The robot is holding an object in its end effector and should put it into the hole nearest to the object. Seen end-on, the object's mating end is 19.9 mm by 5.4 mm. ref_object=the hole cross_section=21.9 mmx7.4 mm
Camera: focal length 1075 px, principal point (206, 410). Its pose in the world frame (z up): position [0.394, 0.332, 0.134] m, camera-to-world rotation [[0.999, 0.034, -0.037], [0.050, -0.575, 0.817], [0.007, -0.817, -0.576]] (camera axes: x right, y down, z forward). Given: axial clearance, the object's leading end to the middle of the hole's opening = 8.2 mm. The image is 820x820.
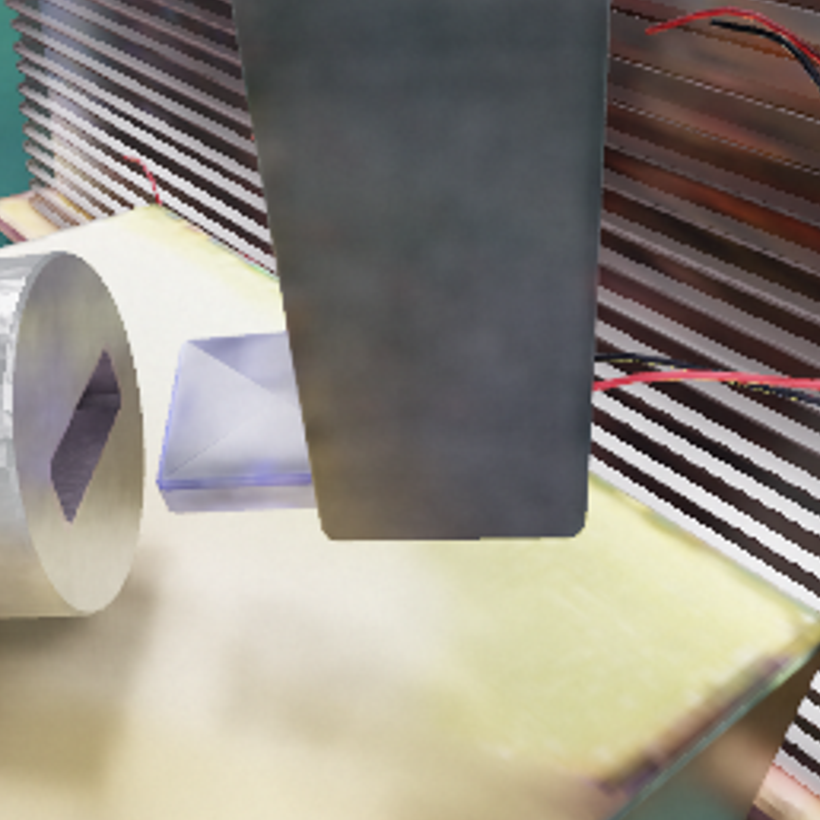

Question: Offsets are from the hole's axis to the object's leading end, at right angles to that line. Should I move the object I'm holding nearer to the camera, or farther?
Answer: I should move it nearer.

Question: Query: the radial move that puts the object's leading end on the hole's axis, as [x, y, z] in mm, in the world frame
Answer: [-0.6, -2.3, 1.3]

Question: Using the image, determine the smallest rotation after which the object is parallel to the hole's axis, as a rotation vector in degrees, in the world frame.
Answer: [0, 0, 1]

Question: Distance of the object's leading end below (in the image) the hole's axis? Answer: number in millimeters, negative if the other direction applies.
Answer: 0

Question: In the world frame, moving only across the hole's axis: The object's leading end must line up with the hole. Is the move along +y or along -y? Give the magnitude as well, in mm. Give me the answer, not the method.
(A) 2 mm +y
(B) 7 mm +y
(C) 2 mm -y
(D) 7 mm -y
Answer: C

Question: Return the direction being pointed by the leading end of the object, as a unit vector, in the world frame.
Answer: [-0.97, 0.13, -0.21]

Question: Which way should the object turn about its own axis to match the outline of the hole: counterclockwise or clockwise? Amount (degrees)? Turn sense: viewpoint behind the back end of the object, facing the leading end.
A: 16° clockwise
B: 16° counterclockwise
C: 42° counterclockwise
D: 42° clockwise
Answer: A

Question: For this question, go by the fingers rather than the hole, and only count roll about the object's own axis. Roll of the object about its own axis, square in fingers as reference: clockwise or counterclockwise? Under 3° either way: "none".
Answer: Counterclockwise
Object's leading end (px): (173, 423)
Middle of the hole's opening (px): (88, 431)
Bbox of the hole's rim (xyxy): [47, 345, 122, 529]
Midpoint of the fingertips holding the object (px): (446, 393)
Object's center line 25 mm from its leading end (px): (421, 407)
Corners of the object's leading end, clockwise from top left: (179, 334), (192, 368), (166, 519), (151, 486)
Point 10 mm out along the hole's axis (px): (183, 424)
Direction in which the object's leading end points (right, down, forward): [-0.96, 0.06, 0.26]
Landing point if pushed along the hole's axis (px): (97, 428)
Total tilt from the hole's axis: 1°
